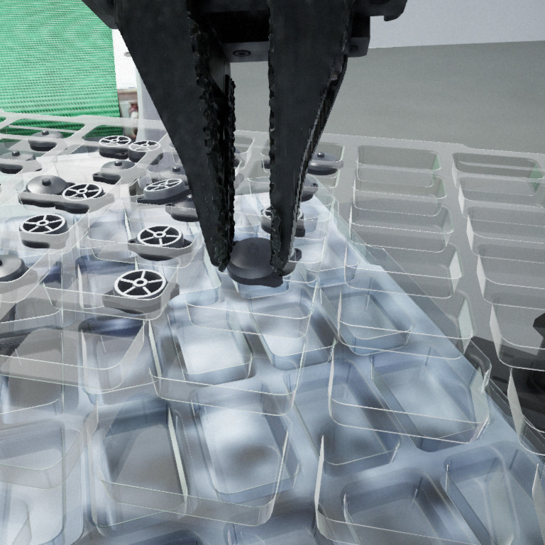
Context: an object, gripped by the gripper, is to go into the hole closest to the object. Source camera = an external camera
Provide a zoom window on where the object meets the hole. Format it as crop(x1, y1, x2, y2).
crop(110, 180, 330, 400)
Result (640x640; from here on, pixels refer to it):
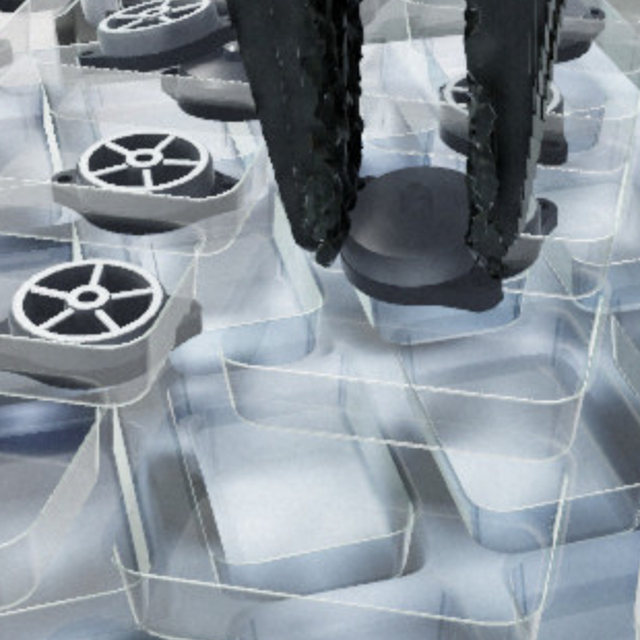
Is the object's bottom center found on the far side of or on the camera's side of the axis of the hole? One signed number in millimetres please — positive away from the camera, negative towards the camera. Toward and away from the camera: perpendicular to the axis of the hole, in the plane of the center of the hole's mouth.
4.4
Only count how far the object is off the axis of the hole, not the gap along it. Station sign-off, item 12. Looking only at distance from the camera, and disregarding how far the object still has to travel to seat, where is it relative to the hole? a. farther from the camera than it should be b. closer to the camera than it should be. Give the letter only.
a
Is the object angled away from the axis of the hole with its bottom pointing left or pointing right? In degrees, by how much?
6 deg right
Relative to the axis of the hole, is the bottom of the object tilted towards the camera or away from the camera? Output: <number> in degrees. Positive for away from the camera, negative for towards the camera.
8
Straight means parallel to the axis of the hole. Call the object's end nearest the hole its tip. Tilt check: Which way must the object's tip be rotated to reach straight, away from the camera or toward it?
The tip must be rotated 8° toward the camera.
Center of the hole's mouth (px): (415, 312)
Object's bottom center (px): (422, 250)
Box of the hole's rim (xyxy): [204, 233, 609, 404]
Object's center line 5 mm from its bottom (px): (418, 216)
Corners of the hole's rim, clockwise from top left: (270, 233), (609, 270), (584, 404), (204, 358)
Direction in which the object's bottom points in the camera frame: [0.08, 0.75, 0.65]
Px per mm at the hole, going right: 8.7
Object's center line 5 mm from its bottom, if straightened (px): (422, 213)
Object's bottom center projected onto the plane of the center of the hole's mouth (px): (422, 291)
